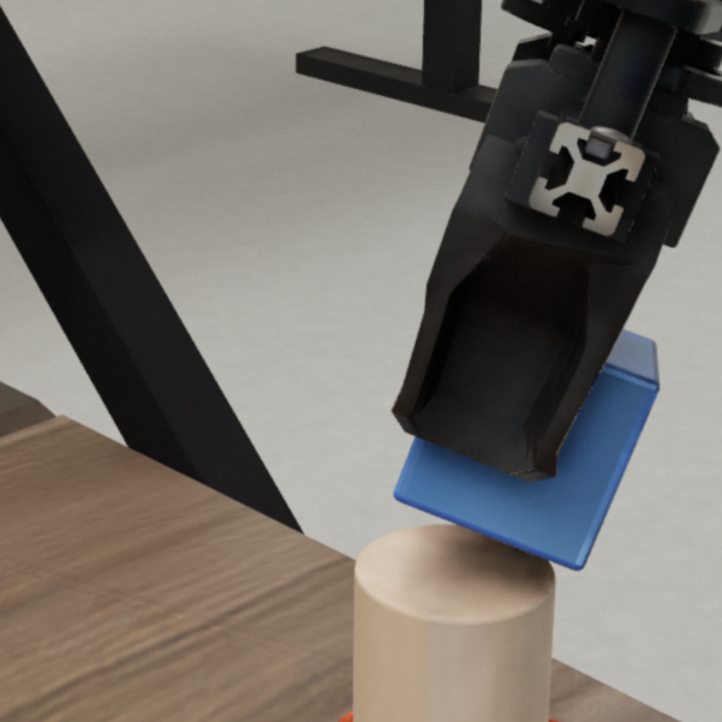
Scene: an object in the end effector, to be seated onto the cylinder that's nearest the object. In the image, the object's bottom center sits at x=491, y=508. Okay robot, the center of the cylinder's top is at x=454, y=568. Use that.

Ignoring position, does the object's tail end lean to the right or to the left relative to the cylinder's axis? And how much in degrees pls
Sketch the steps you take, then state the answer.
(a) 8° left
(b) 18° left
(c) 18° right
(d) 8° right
Bottom at x=491, y=508
10 mm back along its center line: x=517, y=446
If it were straight, that would be at x=494, y=445
The difference has a component of 22.4 px to the right
At about 7.12 px/mm, that's 22.4 / 7.12 = 3.1 mm
Its tail end leans asin(3.1 / 10) = 18° that way, so its bottom points to the left
So: c

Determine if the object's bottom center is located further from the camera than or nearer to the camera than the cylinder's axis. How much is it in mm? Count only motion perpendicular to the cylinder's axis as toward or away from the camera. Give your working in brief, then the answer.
Bottom at x=491, y=508, cylinder at x=454, y=568
Gap along the axis ≈ 8.2 mm
Pushed straight on, it lands at x=489, y=557
Its miss has a component of 13.1 px further from the camera
Scale that way ≈ 3.32 px/mm
Offset = 13.1 / 3.32 = 3.9 mm
So: 3.9 mm further

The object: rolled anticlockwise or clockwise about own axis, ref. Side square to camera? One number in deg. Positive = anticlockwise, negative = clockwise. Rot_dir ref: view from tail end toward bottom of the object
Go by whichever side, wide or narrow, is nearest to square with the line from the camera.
+3

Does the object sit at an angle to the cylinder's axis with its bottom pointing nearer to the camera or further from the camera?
Nearer

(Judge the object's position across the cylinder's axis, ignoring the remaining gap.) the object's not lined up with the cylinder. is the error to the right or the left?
to the right

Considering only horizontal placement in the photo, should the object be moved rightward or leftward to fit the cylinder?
It should be moved leftward.

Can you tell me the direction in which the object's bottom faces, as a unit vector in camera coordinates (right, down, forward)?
[-0.31, 0.91, 0.28]

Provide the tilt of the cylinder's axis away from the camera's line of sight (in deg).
61

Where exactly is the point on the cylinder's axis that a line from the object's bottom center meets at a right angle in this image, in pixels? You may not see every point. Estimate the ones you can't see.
x=456, y=518

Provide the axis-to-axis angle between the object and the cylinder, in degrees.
21
